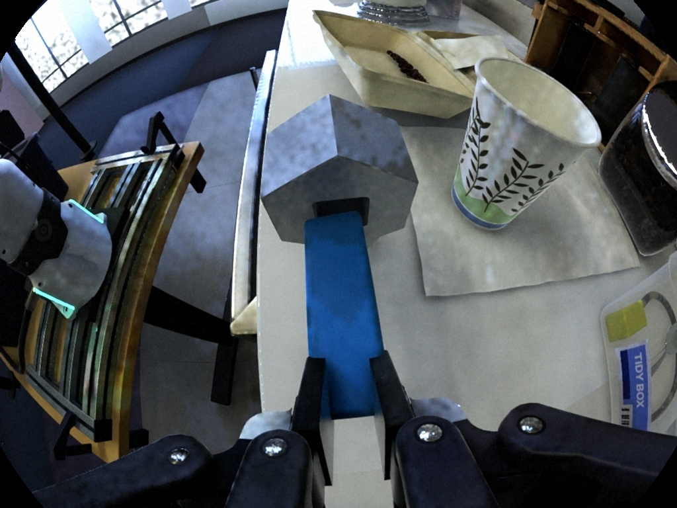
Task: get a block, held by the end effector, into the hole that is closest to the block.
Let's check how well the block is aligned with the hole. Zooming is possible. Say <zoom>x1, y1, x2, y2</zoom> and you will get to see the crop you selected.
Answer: <zoom>180, 120, 500, 440</zoom>
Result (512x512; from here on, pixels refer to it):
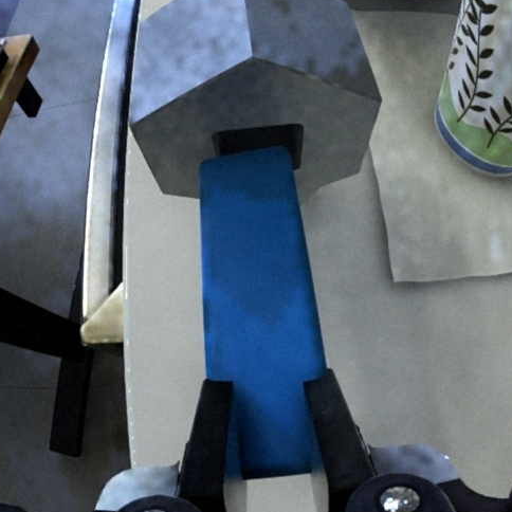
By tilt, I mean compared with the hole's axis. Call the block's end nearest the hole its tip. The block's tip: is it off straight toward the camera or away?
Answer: Away, by 10°.
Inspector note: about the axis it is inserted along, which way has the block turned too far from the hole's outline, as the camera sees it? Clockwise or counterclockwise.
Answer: counterclockwise
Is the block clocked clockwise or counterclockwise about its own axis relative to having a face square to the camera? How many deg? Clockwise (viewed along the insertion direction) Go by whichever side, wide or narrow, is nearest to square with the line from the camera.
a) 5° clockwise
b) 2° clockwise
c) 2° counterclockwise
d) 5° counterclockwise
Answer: d
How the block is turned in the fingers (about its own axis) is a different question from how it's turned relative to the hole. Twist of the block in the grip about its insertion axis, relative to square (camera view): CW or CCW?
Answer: CCW
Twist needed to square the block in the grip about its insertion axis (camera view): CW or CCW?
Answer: CW
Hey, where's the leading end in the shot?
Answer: (249, 177)
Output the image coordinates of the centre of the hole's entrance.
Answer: (259, 152)
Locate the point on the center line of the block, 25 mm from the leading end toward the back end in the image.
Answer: (257, 255)
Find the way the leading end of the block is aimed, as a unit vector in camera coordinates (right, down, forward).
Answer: [-0.09, -0.82, 0.56]
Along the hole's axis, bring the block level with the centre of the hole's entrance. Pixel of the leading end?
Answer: (246, 153)
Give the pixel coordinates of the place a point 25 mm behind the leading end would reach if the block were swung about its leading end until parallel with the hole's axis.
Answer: (258, 262)
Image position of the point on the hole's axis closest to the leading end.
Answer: (262, 176)
